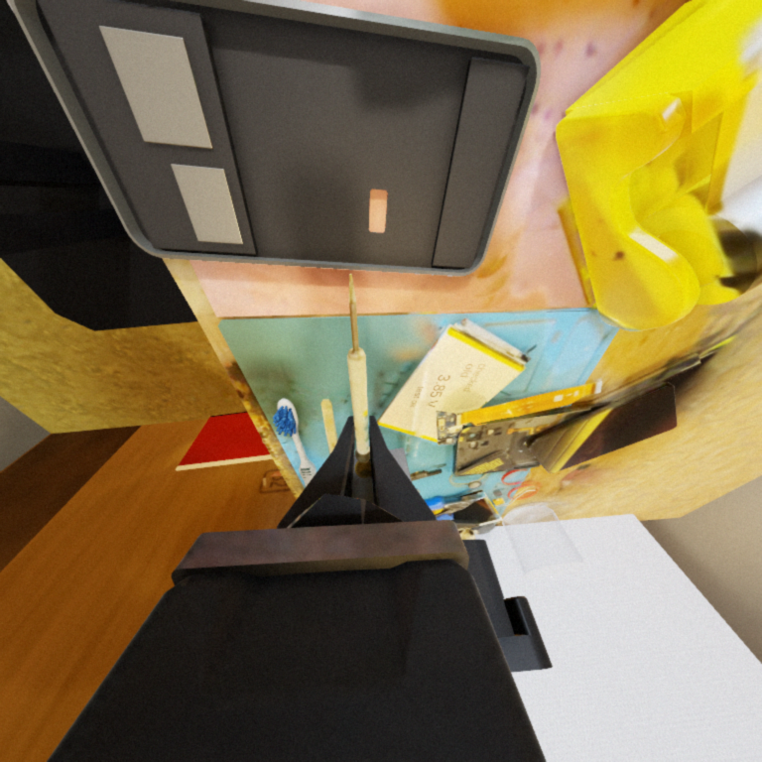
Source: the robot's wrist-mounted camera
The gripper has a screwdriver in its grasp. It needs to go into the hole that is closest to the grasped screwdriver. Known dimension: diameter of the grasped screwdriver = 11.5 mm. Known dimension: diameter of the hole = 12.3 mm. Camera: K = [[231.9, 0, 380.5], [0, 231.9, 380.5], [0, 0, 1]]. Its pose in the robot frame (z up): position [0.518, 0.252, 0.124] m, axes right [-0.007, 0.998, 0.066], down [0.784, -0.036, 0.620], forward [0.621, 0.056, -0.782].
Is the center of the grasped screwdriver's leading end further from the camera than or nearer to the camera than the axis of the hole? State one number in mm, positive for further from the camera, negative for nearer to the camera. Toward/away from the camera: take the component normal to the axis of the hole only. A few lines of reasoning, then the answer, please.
Leading end at (363, 457), hole at (364, 467)
Gap along the axis ≈ 3.7 mm
Pushed straight in, it lands at (363, 459)
Its miss has a component of 8.3 px further from the camera
Scale that way ≈ 1.34 px/mm
Offset = 8.3 / 1.34 = 6.2 mm
Final answer: 6.2
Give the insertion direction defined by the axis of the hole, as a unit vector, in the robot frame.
[0.97, 0.00, -0.23]
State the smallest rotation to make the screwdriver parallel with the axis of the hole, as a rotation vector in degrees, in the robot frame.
[0, 6, 0]
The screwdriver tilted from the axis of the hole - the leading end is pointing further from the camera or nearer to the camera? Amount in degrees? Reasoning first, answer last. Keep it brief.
If it were straight, the screwdriver would be seen about 20° from end-on
It's seen about 26° from end-on
Its tail end leans 26 - 20 = 6° further from the camera, so its leading end points nearer to the camera
Final answer: Nearer, 6°
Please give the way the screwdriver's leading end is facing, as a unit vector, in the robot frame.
[0.99, 0.00, -0.12]
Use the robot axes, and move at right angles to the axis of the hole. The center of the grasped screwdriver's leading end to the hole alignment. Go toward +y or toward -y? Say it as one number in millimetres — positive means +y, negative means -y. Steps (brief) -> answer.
Move to the right ≈ 0.2 mm, along [-0.02, 1.00, -0.08]
Move further from the camera ≈ -6.2 mm, along [-0.23, -0.08, -0.97]
y: 0.2 × 1.0 + -6.2 × -0.08 = 0.7 mm
Final answer: 0.7
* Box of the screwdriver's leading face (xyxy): [356, 451, 370, 464]
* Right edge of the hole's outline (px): (373, 466)
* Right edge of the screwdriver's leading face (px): (370, 456)
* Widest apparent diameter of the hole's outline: 17 px
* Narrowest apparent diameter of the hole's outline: 16 px
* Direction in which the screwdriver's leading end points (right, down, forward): [-0.02, 0.70, 0.71]
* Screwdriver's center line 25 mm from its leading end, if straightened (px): (362, 444)
